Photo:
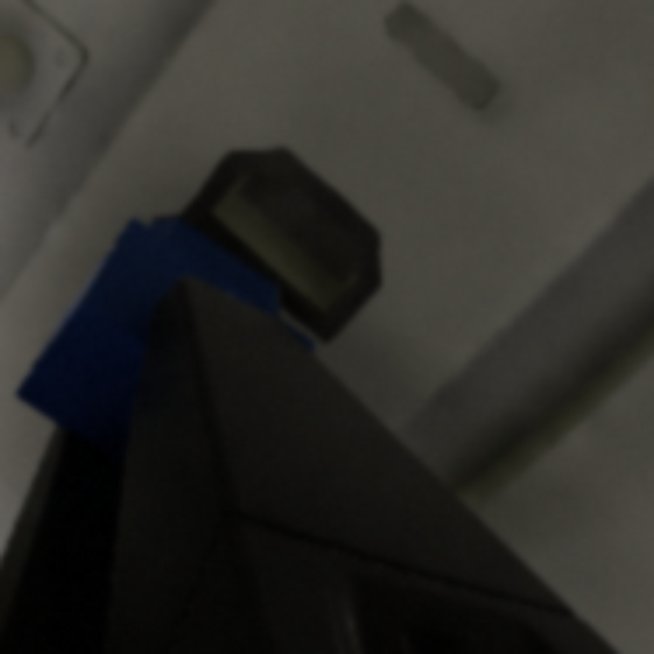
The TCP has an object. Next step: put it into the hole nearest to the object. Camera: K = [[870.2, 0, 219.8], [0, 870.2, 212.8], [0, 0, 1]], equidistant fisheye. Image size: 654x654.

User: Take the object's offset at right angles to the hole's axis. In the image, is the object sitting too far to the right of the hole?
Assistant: No
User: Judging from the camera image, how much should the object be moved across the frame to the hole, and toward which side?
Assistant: 5.9 mm toward the right
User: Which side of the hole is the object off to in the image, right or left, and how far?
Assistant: Left, 5.9 mm
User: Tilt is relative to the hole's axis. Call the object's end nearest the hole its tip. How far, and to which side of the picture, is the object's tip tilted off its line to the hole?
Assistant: 10° to the left
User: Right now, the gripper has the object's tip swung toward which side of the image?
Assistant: Left
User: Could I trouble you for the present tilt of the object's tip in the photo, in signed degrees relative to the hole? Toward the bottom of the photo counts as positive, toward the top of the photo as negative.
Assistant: -9°
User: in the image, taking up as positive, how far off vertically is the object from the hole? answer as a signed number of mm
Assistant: -1.4 mm
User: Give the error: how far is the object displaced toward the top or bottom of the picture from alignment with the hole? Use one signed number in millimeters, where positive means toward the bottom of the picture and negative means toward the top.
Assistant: +1.4 mm
